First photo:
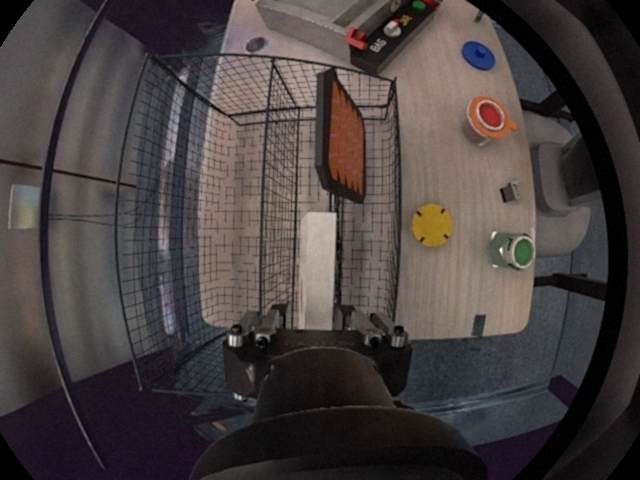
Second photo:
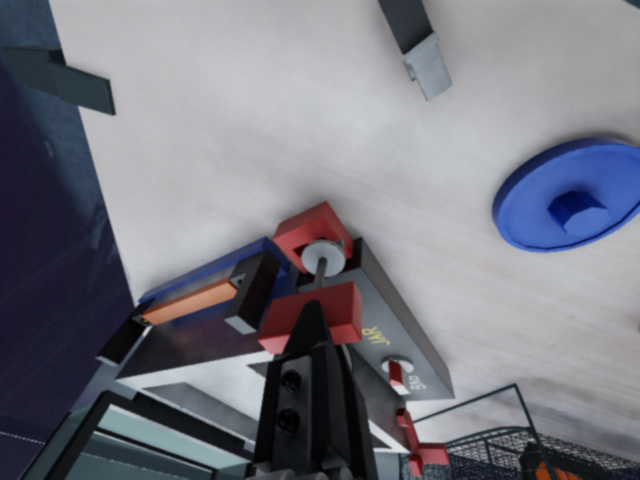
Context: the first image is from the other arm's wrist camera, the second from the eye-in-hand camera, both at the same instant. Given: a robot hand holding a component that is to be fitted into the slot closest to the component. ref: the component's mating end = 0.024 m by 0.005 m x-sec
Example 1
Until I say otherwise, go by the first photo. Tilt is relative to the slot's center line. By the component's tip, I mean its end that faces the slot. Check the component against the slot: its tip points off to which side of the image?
Left

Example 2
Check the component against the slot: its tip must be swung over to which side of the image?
Right

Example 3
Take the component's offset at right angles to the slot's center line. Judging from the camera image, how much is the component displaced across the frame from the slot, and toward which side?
14.9 mm toward the right

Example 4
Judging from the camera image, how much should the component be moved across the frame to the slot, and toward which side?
14.9 mm toward the left

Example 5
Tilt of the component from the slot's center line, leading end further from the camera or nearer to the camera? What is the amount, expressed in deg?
nearer, 3.1°

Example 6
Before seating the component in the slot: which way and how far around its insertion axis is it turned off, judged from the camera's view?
clockwise 7.5°

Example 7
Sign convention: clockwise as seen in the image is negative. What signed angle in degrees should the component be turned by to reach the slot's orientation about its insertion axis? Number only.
7.5

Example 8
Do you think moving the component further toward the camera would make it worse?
Yes

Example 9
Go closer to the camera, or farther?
Farther.
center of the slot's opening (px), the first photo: x=427, y=3
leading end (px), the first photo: x=434, y=3
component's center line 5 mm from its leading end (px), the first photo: x=435, y=1
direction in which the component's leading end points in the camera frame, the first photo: [0.06, 0.01, 1.00]
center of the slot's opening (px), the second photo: x=311, y=247
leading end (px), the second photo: x=325, y=245
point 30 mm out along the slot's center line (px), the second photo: x=302, y=280
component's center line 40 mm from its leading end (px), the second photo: x=316, y=291
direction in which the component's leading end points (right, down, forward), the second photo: [0.14, -0.56, 0.82]
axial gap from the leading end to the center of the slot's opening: 8.3 mm
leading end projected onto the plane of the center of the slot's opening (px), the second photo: x=327, y=237
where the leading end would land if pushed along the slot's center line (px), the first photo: x=434, y=5
